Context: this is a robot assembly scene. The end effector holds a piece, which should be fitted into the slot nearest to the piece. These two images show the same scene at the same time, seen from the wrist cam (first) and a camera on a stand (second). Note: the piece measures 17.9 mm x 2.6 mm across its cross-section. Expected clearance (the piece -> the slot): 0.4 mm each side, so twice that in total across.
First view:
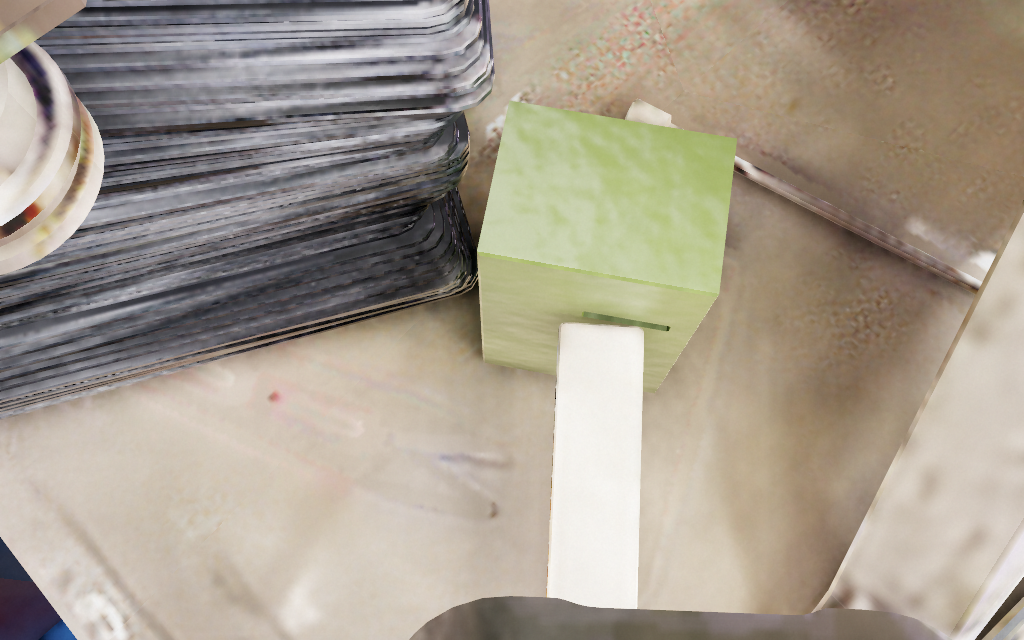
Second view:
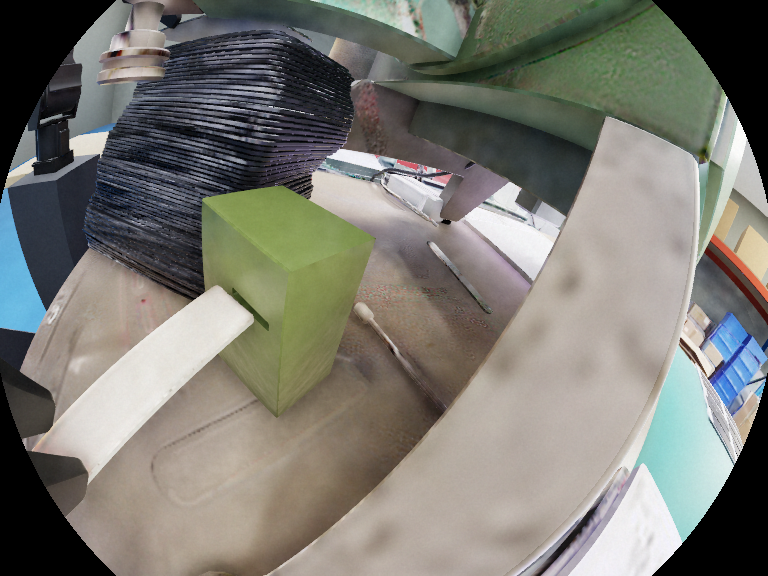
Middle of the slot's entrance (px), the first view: (625, 321)

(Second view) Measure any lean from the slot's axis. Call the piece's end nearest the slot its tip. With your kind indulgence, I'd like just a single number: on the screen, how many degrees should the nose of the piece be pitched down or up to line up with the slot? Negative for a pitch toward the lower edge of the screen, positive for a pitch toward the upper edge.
-11°

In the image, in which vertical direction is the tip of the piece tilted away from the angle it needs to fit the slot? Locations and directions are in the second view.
Up
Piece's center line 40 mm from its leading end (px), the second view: (130, 389)
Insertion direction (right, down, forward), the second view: [0.51, -0.35, 0.79]

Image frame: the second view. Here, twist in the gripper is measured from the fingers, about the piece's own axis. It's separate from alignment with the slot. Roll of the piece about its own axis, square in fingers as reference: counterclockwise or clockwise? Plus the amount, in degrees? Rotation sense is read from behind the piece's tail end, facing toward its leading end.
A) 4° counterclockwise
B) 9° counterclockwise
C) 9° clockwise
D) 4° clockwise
D
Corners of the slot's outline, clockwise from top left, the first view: (582, 310), (671, 326), (668, 331), (581, 316)
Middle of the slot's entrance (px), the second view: (249, 308)

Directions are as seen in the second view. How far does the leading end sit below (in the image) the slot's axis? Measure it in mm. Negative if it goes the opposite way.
-3.5
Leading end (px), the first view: (601, 325)
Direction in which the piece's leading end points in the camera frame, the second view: [0.44, -0.51, 0.74]
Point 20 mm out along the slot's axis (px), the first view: (611, 412)

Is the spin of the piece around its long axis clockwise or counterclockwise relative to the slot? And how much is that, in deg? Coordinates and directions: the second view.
Clockwise, 3°

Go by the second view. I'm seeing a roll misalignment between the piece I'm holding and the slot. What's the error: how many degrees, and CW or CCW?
3° CW
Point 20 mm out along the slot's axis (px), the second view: (189, 338)

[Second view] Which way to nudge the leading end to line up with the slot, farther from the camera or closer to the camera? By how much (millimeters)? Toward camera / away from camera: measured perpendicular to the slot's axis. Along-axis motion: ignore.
Closer, 3.5 mm

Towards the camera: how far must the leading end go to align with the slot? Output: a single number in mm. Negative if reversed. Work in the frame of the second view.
3.5
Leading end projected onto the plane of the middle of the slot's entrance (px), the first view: (602, 317)
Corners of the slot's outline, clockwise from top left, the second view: (232, 286), (269, 323), (268, 332), (232, 295)
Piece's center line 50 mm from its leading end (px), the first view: (592, 570)
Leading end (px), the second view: (235, 301)
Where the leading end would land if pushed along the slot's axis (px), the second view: (239, 299)
